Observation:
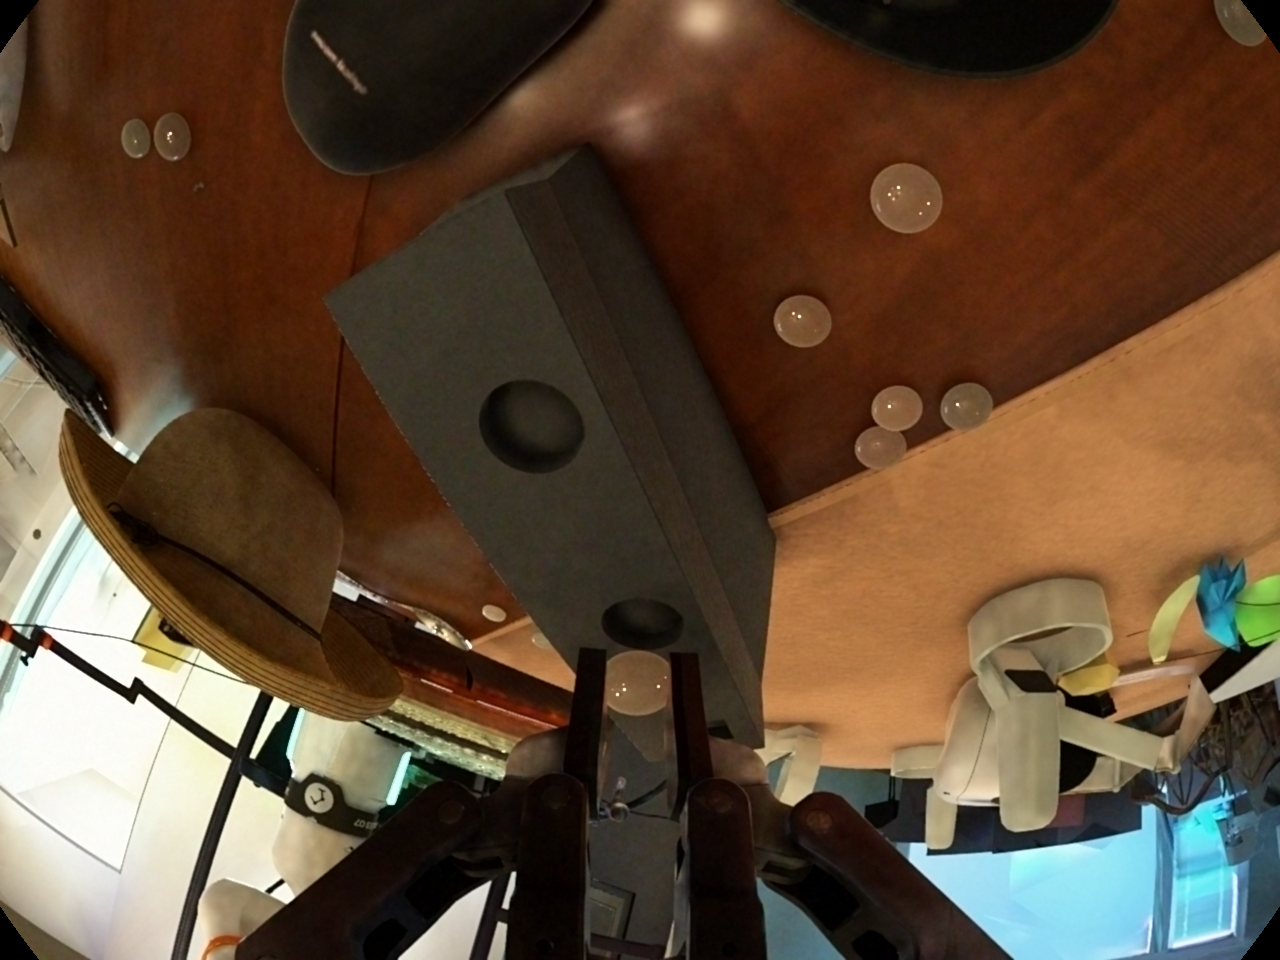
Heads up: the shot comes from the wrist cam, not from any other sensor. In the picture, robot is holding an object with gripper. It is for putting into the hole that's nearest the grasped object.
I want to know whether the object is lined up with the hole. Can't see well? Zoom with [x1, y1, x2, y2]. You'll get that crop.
[560, 590, 730, 760]
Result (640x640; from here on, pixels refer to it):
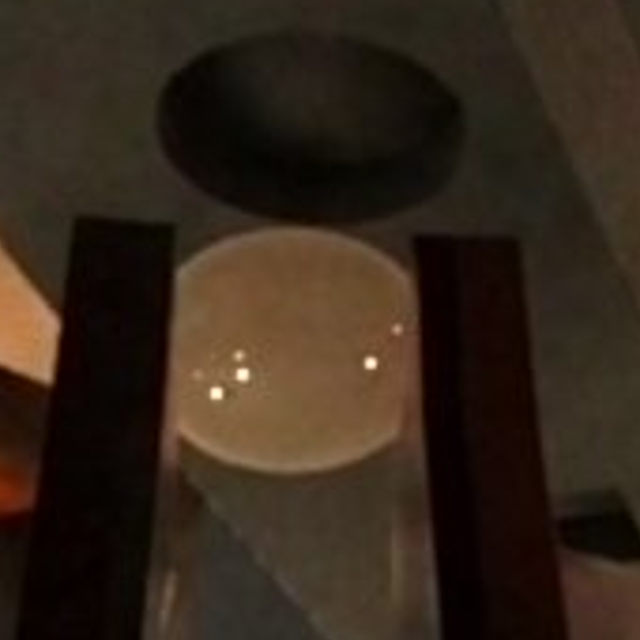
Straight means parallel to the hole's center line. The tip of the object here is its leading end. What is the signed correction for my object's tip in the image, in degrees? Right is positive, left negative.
3.5°
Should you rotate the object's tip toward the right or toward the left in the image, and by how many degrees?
Toward the right, 3.5°
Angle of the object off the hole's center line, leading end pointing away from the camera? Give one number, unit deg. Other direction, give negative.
14.8
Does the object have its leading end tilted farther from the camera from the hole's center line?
Yes
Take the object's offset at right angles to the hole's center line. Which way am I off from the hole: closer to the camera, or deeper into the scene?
Deeper into the scene.
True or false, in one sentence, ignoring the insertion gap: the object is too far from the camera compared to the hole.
True, it is too far from the camera.
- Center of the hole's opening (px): (311, 134)
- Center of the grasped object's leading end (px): (290, 313)
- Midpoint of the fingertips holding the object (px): (290, 314)
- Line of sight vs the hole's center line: 51.1°
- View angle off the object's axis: 41.7°
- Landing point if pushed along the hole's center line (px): (307, 168)
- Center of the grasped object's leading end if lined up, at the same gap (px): (294, 281)
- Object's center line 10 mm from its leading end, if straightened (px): (275, 436)
